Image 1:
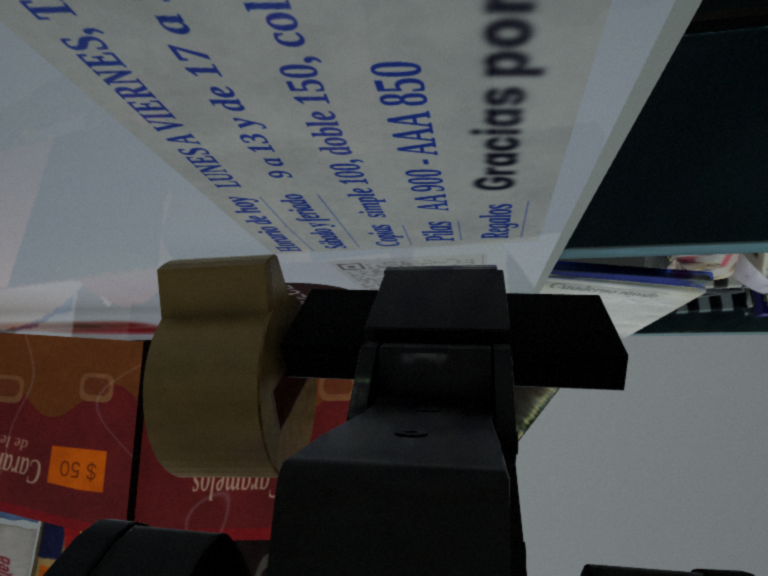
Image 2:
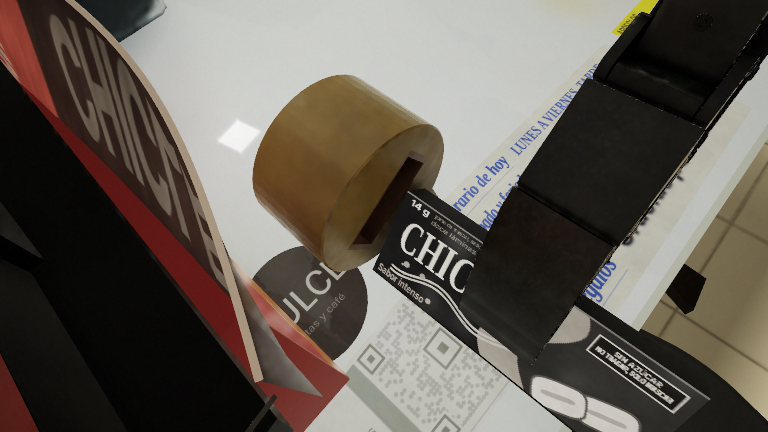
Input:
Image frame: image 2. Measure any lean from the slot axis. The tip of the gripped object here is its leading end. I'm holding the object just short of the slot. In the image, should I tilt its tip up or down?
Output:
Up

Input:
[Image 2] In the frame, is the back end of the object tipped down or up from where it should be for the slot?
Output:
up

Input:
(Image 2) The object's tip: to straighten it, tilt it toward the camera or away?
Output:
Toward, by 3.1°.

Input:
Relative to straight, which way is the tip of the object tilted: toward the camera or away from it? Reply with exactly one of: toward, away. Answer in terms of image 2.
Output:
away

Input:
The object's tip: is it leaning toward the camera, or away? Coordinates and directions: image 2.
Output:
away

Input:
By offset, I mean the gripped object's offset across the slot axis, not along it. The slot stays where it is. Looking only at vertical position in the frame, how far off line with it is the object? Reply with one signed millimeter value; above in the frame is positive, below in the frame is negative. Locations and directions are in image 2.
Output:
-4.9 mm

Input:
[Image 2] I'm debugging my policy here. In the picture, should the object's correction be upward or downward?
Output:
Upward

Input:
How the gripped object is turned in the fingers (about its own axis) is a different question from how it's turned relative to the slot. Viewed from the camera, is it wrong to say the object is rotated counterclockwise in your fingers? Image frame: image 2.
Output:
No

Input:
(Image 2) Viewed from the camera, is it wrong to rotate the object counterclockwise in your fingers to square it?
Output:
Yes

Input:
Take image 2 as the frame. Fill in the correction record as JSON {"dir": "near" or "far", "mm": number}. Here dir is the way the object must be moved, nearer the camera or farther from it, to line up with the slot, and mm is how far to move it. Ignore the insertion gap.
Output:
{"dir": "near", "mm": 16.1}

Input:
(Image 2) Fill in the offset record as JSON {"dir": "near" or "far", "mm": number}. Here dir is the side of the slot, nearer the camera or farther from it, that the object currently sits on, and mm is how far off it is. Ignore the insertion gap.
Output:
{"dir": "far", "mm": 16.1}

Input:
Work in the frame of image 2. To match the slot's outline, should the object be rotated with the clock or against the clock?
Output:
with

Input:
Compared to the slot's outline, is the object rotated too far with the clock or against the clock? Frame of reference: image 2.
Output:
against

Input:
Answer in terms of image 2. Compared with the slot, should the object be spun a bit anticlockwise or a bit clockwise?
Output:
clockwise
